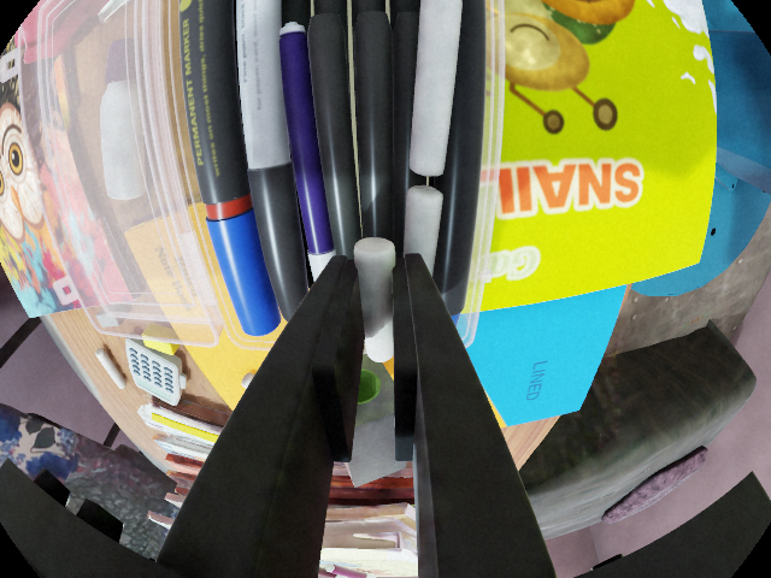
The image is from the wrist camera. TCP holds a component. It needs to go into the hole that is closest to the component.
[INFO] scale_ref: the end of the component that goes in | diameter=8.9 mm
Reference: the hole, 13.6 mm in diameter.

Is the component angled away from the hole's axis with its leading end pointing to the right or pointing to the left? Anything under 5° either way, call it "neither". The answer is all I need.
neither
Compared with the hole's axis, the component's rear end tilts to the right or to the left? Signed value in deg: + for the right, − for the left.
-1
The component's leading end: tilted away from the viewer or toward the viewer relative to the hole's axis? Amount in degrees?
5° away
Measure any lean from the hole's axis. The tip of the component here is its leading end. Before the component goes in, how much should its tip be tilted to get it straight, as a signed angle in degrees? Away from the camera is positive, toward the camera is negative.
-5°
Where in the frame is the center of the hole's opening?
(357, 385)
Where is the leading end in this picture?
(380, 352)
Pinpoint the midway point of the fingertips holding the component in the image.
(377, 298)
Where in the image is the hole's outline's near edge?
(358, 402)
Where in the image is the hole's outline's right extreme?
(378, 383)
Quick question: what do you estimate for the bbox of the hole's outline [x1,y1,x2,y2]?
[337, 370, 378, 402]
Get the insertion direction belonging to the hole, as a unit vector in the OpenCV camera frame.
[0.02, 0.84, 0.55]
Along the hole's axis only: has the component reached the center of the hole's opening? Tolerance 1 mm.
no
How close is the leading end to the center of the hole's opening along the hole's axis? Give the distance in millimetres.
15.1 mm
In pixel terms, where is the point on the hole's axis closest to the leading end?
(353, 353)
